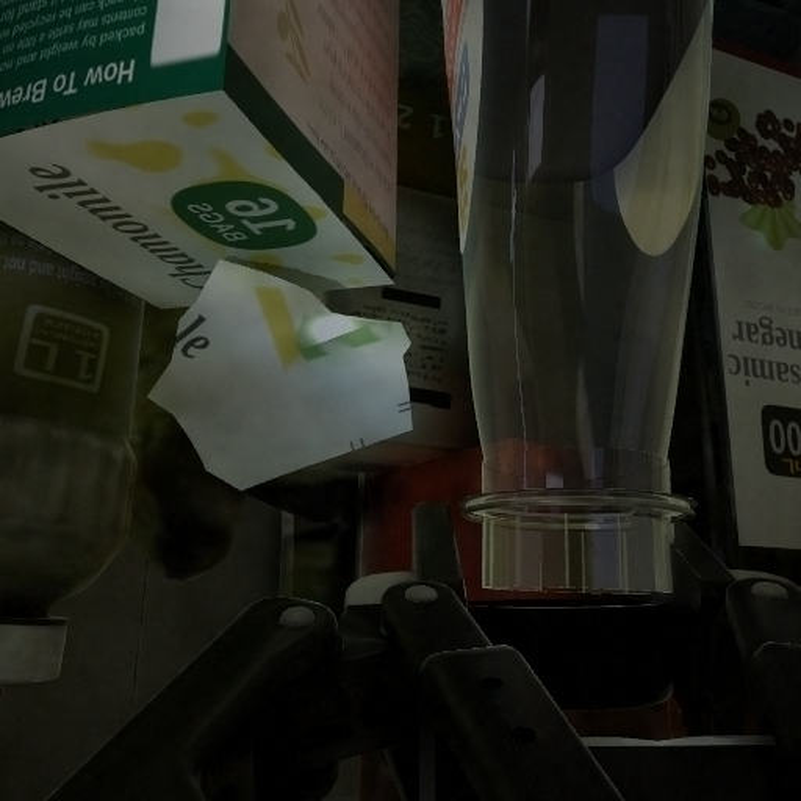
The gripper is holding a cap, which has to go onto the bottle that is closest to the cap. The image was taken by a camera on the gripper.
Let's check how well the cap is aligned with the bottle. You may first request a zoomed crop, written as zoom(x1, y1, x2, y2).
zoom(350, 381, 770, 801)
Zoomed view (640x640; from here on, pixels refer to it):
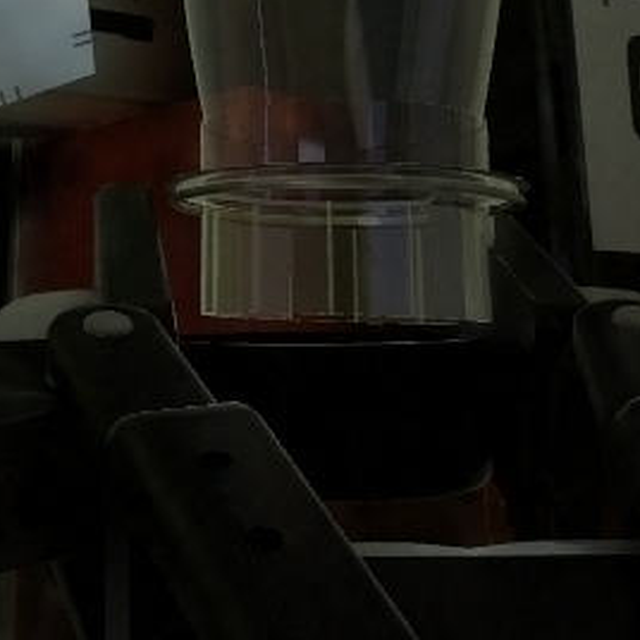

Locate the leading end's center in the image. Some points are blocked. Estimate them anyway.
(310, 336)

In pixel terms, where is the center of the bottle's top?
(344, 318)

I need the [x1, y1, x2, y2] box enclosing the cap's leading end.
[142, 330, 486, 344]

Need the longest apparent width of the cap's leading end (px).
344 px

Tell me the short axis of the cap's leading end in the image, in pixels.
15 px

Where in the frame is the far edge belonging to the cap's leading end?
(311, 330)

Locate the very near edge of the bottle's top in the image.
(346, 314)

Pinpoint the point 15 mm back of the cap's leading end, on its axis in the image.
(315, 466)

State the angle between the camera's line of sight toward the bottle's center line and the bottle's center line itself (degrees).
88°

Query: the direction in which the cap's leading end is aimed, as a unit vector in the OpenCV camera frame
[-0.01, -0.98, 0.20]

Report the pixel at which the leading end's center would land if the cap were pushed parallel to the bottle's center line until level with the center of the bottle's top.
(310, 317)

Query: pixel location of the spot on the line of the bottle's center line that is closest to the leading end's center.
(344, 337)

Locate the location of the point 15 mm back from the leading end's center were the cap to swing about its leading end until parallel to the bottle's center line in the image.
(311, 467)

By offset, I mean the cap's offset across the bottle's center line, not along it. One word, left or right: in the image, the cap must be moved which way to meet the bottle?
right

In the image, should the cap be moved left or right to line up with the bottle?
Right

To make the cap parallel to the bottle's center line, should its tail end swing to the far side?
No

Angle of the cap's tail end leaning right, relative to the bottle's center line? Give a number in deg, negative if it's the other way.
2

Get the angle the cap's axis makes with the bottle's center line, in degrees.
4°
